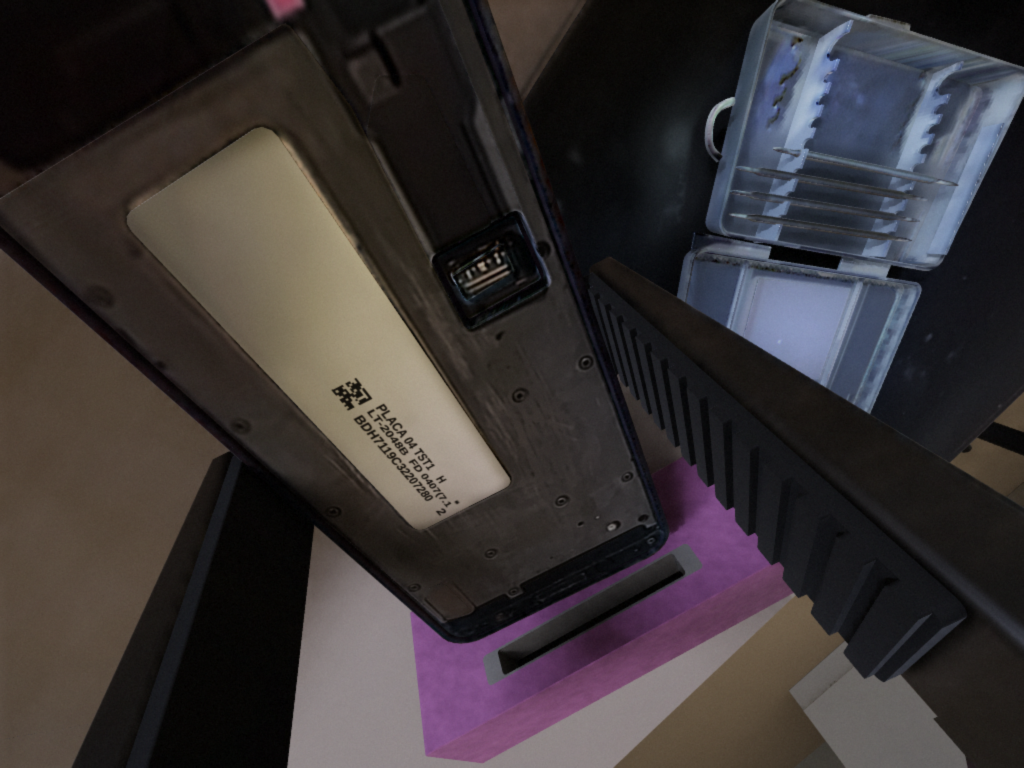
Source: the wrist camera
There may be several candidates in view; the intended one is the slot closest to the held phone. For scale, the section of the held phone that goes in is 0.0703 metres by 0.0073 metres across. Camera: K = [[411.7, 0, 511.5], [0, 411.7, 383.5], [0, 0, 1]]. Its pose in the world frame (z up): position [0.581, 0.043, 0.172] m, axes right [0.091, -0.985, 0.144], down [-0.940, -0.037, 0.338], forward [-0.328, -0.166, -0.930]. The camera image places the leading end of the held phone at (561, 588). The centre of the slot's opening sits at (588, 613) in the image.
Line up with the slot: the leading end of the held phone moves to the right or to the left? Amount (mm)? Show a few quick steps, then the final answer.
Leading end at (561, 588), slot at (588, 613)
Gap along the axis ≈ 30.2 mm
Pushed straight in, it lands at (591, 617)
Its miss has a component of 2.4 px to the right
Scale that way ≈ 2.84 px/mm
Offset = 2.4 / 2.84 = 0.8 mm
=> 0.8 mm left
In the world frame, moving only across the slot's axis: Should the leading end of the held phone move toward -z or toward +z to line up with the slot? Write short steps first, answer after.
Move to the right ≈ -0.8 mm, along [0.46, -0.84, 0.30]
Move toward the bottom of the picture ≈ -1.3 mm, along [-0.43, 0.09, 0.90]
z: -0.8 × 0.3 + -1.3 × 0.9 = -1.4 mm
=> -z
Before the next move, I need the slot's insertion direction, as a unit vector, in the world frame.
[-0.78, -0.54, -0.32]
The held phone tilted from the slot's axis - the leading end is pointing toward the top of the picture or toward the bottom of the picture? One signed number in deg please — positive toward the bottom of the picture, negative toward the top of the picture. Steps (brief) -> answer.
Leading end at (561, 588)
50 mm back along its center line: (489, 481)
If it were straight, that would be at (483, 512)
The difference has a component of 31.3 px toward the top of the picture
At about 4.02 px/mm, that's 31.3 / 4.02 = 7.8 mm
Its rear end leans asin(7.8 / 50) = 9° that way, so its leading end points toward the bottom of the picture
=> +9
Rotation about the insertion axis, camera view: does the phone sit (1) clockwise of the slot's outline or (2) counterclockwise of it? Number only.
1
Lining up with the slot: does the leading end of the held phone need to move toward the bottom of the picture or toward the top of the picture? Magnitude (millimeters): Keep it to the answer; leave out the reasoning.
1.3 mm up
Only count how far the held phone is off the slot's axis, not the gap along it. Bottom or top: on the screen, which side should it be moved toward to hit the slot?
top
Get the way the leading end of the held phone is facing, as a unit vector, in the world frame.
[-0.84, -0.51, -0.18]
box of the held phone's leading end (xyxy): [466, 531, 663, 646]
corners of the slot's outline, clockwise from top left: (497, 650), (672, 552), (686, 573), (503, 675)
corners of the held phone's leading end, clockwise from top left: (466, 622), (650, 531), (663, 552), (469, 646)
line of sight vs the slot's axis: 22°
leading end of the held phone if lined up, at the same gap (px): (558, 584)
